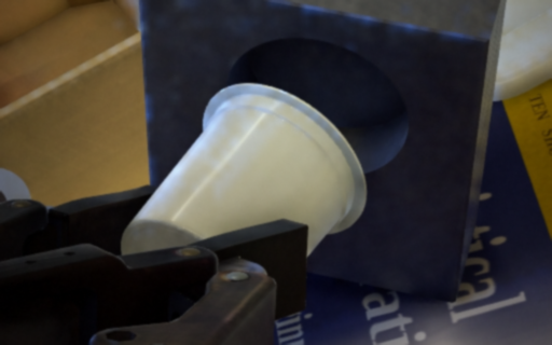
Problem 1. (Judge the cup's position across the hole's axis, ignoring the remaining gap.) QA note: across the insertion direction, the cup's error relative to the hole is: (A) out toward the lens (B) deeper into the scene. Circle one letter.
A
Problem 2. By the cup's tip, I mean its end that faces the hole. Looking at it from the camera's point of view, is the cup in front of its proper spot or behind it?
front
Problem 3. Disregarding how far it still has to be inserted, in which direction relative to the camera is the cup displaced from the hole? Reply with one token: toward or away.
toward
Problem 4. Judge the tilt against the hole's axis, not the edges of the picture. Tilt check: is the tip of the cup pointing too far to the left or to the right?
right
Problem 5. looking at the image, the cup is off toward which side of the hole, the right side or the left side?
the left side
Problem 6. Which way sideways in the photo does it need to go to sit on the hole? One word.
right
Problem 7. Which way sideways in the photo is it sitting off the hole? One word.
left
